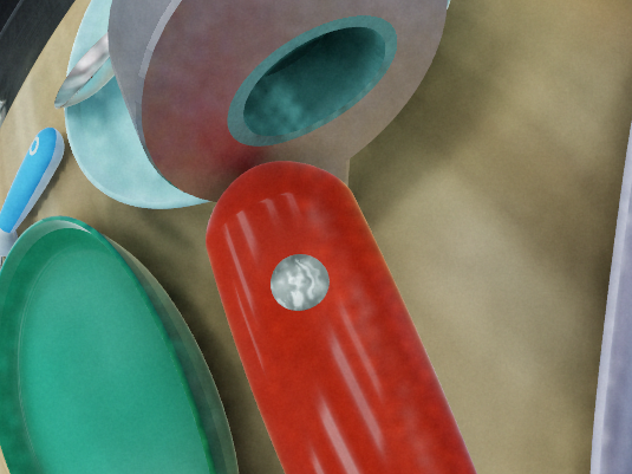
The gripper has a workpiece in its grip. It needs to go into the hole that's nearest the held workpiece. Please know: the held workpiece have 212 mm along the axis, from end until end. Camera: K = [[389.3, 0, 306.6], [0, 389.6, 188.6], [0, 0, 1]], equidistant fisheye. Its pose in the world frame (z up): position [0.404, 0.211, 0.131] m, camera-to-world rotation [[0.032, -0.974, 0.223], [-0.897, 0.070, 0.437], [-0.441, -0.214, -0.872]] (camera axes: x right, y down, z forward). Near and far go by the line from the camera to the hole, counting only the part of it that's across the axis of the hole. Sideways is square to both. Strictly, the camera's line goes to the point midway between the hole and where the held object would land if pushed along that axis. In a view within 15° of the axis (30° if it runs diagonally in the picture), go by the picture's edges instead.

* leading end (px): x=259, y=168
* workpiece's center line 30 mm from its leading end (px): x=356, y=413
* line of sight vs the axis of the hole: 53°
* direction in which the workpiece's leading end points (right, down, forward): [-0.35, -0.81, 0.47]
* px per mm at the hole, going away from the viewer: 5.6
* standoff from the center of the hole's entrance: 0.4 mm
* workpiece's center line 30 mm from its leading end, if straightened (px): x=409, y=384
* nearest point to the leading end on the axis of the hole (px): x=321, y=84
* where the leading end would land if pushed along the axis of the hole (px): x=258, y=165
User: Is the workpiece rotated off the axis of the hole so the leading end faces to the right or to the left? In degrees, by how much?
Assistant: right, 11°
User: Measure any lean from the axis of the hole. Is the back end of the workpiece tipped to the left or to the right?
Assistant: left
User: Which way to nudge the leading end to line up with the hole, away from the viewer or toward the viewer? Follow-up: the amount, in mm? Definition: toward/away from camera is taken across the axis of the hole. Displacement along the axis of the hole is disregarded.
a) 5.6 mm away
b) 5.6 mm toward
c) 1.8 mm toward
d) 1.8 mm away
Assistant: b
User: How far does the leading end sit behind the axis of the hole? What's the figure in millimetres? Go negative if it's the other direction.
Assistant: 5.6
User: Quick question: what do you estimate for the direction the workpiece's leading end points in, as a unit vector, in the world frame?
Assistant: [0.88, 0.47, -0.09]
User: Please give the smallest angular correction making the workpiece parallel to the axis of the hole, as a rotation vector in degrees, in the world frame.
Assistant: [3, -4, 10]
